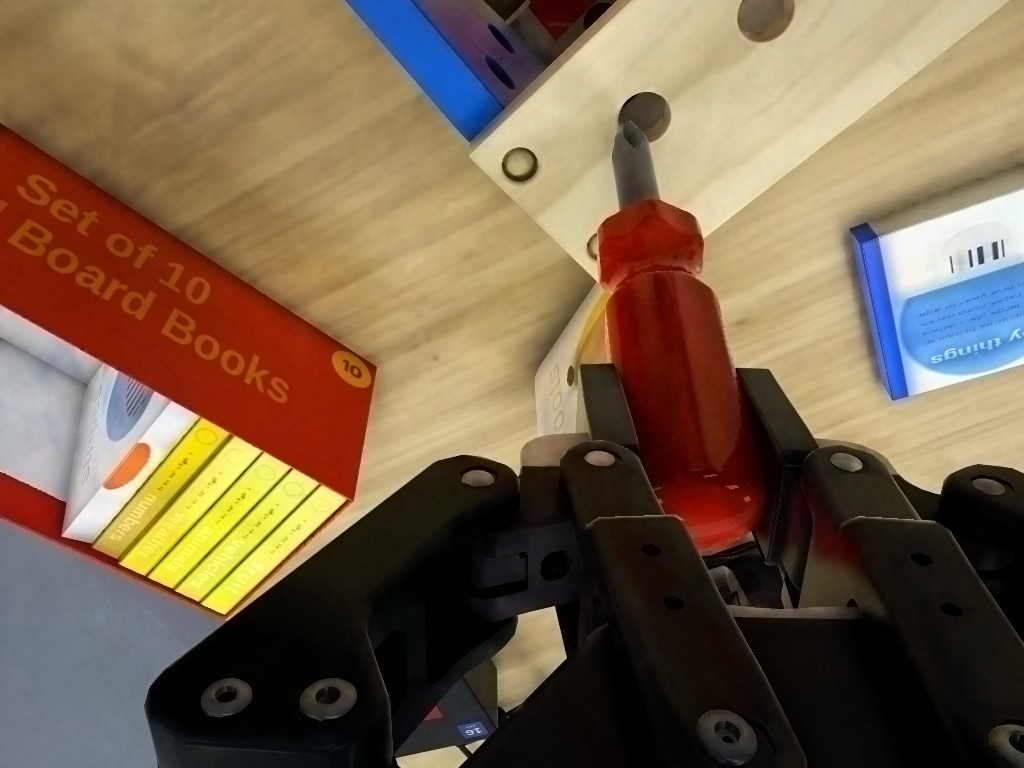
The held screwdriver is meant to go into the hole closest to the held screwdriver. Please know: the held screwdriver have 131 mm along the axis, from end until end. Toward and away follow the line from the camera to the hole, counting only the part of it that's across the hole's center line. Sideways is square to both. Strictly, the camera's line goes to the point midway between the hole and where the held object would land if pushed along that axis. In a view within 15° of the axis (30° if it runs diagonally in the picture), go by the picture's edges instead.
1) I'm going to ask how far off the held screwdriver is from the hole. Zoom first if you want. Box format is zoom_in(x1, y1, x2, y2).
zoom_in(530, 30, 710, 210)
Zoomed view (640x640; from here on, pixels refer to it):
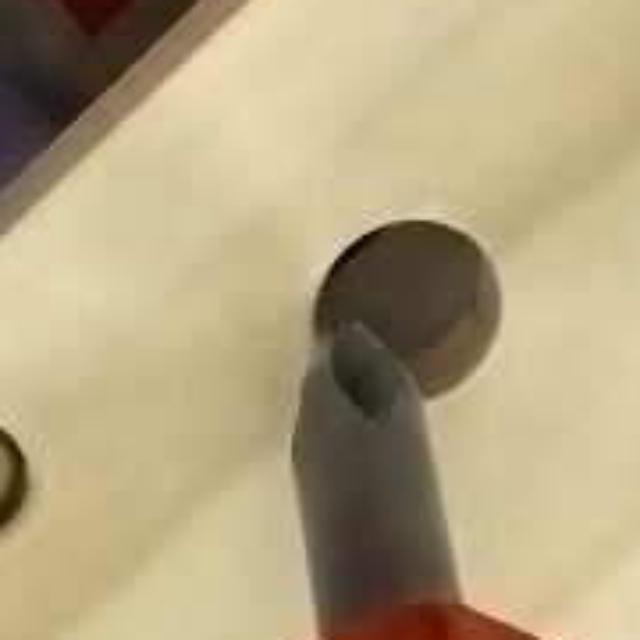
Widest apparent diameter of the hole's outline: 194 px
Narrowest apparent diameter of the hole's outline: 173 px
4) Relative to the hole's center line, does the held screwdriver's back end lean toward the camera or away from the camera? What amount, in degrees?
Away, 7.8°
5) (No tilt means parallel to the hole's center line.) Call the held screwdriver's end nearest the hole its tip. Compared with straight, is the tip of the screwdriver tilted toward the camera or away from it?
The tip is tilted 7.8° toward the camera.
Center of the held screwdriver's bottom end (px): (341, 341)
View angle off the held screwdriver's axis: 30.5°
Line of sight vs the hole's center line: 22.3°
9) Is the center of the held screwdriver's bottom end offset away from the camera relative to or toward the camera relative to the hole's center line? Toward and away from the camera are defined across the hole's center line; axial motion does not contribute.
Toward
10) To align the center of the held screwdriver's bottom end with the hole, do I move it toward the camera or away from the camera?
Away
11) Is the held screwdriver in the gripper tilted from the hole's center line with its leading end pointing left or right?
Right
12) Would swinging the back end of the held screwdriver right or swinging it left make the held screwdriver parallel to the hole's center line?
Right
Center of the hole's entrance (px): (407, 314)
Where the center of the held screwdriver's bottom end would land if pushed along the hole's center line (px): (331, 312)
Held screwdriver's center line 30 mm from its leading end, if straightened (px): (397, 499)
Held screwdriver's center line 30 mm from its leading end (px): (380, 561)
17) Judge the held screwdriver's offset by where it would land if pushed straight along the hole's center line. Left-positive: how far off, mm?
5.4 mm
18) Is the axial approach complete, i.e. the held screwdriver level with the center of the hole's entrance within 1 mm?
No
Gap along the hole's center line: 6.3 mm
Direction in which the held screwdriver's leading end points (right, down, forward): [0.00, -0.72, 0.69]
